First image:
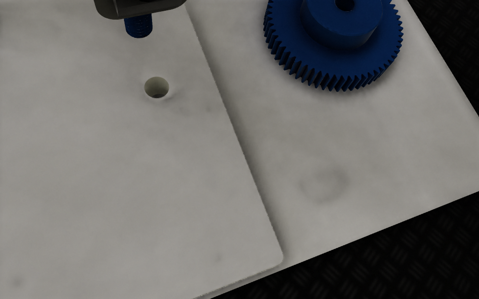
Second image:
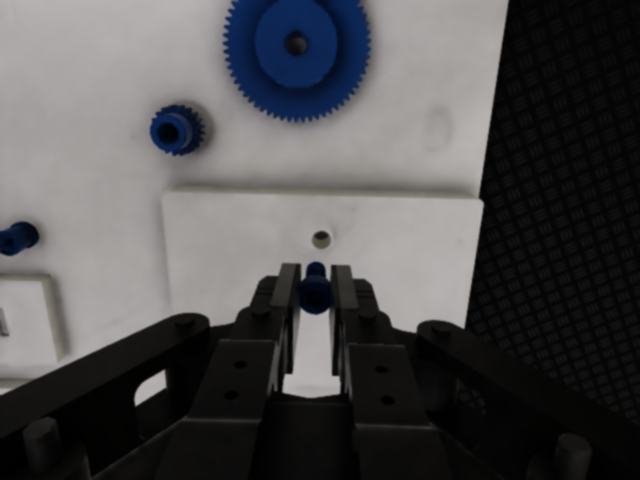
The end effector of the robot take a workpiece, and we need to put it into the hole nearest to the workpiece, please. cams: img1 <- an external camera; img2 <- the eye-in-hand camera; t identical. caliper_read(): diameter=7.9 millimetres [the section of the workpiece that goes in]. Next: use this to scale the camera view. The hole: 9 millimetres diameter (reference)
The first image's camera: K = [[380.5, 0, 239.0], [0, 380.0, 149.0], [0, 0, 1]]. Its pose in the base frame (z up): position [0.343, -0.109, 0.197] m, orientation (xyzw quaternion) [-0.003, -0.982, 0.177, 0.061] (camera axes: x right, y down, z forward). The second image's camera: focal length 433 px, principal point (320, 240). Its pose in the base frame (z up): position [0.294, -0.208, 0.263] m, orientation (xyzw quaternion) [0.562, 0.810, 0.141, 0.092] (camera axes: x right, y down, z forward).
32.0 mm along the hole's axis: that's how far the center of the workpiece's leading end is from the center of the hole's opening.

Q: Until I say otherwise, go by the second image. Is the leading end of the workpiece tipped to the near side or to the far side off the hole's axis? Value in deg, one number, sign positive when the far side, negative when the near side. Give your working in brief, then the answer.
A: Leading end at (315, 270)
20 mm back along its center line: (315, 289)
If it were straight, that would be at (315, 291)
The difference has a component of 1.9 px to the near side
At about 2.47 px/mm, that's 1.9 / 2.47 = 0.8 mm
Its back end leans asin(0.8 / 20) = 2° that way, so its leading end points to the far side
Answer: 2
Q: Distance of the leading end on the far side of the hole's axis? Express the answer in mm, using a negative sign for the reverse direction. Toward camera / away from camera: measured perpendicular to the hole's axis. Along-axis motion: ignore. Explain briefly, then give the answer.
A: The second image: leading end at (315, 270), hole at (321, 240)
The first image: leading end at (139, 27), hole at (156, 87)
Let g be the gap along the axis, d the offset away from the second image's camera, and s the offset to the right in the second image
s ≈ -2.7 mm
In the second image it looks 12.2 mm out along the axis: 0.33 g + 0.94 d + 0.02 s = 12.2
In the first image it looks 18.0 mm out along the axis: 0.5 g - 0.16 d - 0.85 s = 18.0
Solving: g = 32.0 mm, d = 1.8 mm
Answer: 1.8
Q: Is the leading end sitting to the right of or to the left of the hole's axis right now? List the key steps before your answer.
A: Leading end at (315, 270), hole at (321, 240)
Gap along the axis ≈ 32.0 mm
Pushed straight in, it lands at (315, 243)
Its miss has a component of 5.7 px left
Scale that way ≈ 2.09 px/mm
Offset = 5.7 / 2.09 = 2.7 mm
Answer: Left
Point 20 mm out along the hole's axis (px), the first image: (151, 56)
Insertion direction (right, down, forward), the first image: [-0.12, 0.35, 0.93]
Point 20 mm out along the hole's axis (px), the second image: (322, 255)
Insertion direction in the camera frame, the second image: [-0.01, -0.33, 0.94]
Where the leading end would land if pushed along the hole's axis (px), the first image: (149, 82)
